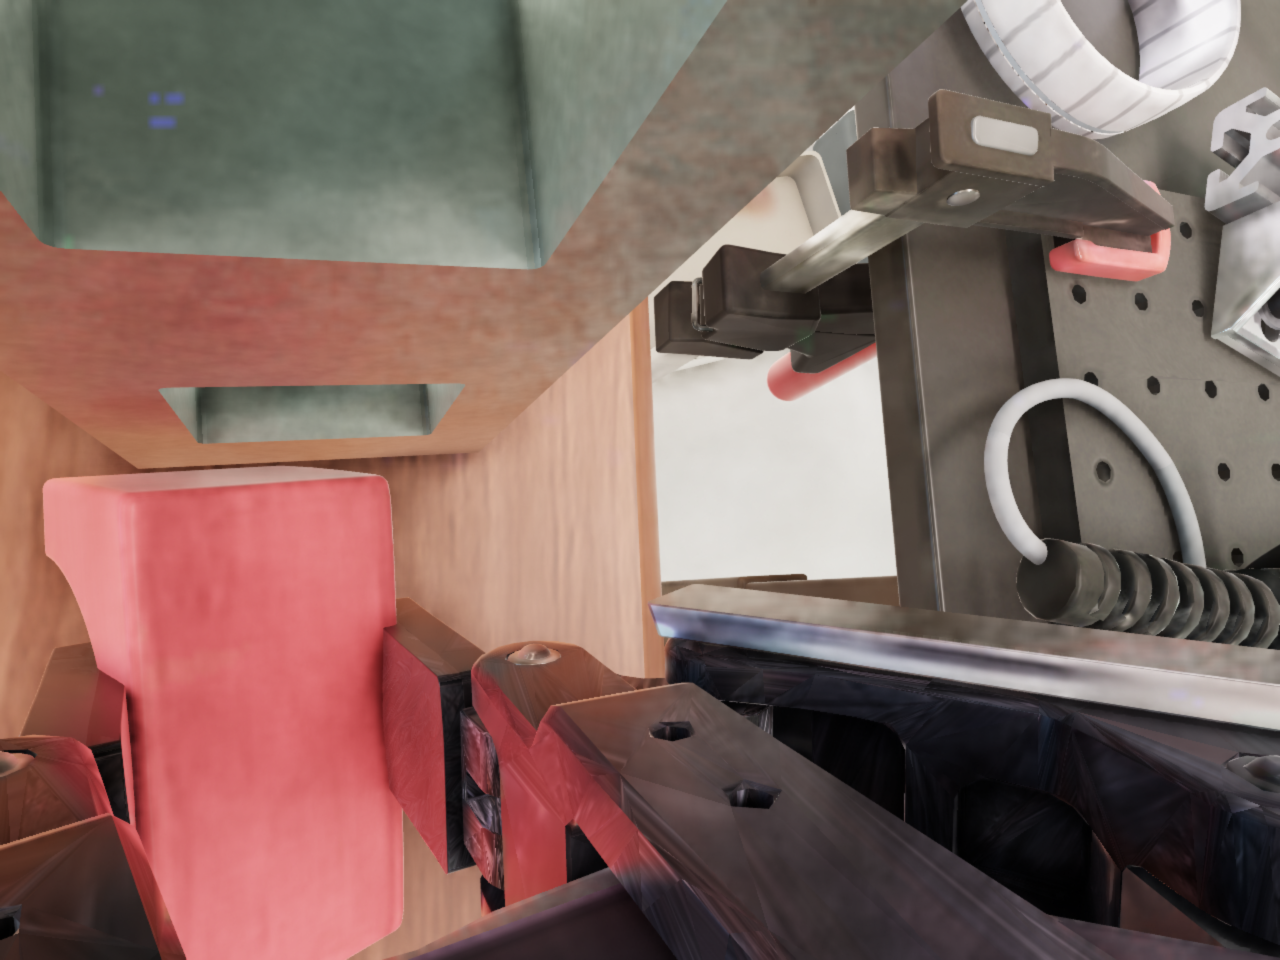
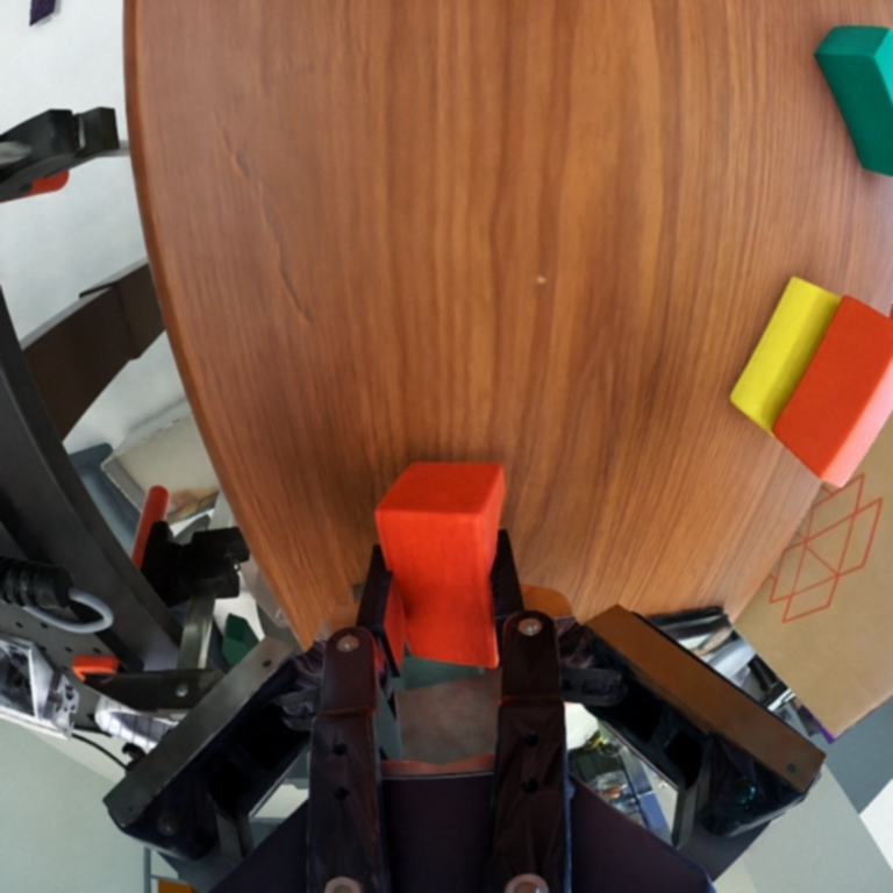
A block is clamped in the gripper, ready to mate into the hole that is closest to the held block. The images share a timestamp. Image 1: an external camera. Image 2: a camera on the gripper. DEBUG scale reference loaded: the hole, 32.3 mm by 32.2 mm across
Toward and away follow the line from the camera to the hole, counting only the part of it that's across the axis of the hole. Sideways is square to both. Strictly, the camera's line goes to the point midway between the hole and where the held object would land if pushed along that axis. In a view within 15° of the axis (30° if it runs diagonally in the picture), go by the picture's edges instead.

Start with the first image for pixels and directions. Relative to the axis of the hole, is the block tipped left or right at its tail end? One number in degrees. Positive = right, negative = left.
-0.6
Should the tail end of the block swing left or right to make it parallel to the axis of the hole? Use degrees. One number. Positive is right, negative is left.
+0.6
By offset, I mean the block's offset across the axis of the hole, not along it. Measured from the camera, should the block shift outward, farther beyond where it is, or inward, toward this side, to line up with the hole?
Outward
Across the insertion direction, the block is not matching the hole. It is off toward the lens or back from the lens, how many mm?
Toward the lens, 1.9 mm.
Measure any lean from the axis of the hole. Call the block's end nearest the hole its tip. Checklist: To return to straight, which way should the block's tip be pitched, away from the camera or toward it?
The tip should be pitched 12.6° away from the camera.
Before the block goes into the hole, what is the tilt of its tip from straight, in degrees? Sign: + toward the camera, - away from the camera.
+12.6°
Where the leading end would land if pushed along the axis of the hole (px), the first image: (215, 414)
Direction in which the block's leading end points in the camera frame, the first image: [-0.01, -1.00, -0.09]
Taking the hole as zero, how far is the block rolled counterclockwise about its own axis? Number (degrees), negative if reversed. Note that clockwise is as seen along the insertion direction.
-26.7
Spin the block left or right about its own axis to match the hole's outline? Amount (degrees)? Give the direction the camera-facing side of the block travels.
26.7° left
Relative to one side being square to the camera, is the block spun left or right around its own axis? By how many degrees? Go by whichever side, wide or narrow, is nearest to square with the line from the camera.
21.0° right
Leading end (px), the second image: (464, 633)
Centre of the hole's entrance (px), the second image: (431, 644)
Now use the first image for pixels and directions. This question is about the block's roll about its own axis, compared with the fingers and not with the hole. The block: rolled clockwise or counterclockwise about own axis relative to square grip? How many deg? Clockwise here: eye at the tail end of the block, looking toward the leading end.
17.3° clockwise
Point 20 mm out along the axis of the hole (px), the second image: (423, 616)
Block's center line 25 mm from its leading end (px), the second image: (456, 580)
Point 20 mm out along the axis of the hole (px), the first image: (332, 569)
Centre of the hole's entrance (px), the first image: (321, 416)
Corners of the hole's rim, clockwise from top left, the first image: (154, 387), (466, 383), (431, 435), (198, 444)
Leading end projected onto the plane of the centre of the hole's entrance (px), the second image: (465, 642)
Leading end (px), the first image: (218, 474)
